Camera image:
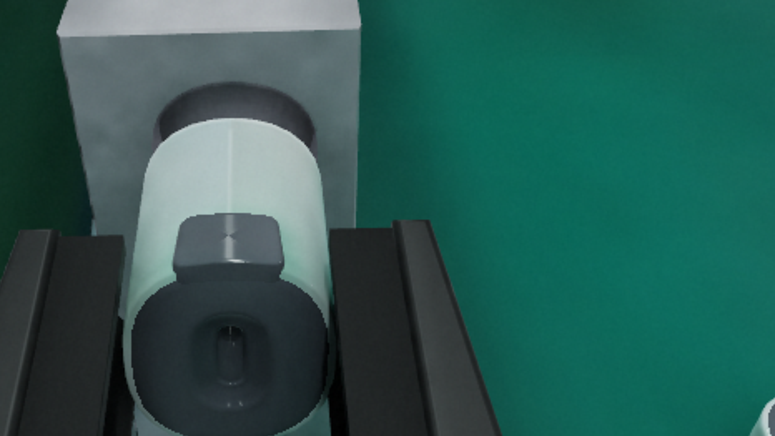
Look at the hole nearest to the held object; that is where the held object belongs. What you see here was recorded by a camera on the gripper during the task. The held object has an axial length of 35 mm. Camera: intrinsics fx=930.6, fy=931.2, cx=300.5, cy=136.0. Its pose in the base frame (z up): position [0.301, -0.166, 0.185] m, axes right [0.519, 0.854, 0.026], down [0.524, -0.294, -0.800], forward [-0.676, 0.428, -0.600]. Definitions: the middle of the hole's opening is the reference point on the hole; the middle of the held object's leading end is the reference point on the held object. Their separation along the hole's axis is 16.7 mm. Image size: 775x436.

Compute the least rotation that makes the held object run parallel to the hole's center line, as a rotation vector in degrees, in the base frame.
[4, 7, -1]
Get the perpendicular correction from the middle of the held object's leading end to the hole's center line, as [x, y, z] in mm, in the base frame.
[-0.1, -0.2, -3.9]
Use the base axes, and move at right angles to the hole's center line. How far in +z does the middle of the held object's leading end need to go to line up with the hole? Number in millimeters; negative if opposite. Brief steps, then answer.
Move right ≈ -0.1 mm, along [0.49, 0.87, -0.05]
Move away from the camera ≈ 3.9 mm, along [-0.03, -0.05, -1.00]
z: -0.1 × -0.05 + 3.9 × -1.0 = -3.9 mm
Final answer: -3.9
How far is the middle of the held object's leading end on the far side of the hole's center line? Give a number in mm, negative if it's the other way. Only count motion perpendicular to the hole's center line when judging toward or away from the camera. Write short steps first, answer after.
Leading end at (233, 203), hole at (235, 156)
Gap along the axis ≈ 16.7 mm
Pushed straight in, it lands at (236, 138)
Its miss has a component of 18.5 px toward the camera
Scale that way ≈ 4.69 px/mm
Offset = 18.5 / 4.69 = 3.9 mm
Final answer: -3.9
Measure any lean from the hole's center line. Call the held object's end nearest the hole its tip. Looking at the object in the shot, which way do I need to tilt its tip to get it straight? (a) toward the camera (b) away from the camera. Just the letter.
a
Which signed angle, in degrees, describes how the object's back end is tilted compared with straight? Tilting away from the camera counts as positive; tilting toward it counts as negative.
-8°
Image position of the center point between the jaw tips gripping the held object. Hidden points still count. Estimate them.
(229, 299)
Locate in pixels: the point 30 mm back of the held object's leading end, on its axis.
(231, 333)
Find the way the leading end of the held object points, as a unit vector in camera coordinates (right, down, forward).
[-0.05, -0.48, 0.88]
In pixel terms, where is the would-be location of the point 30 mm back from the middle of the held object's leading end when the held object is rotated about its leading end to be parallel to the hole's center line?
(226, 358)
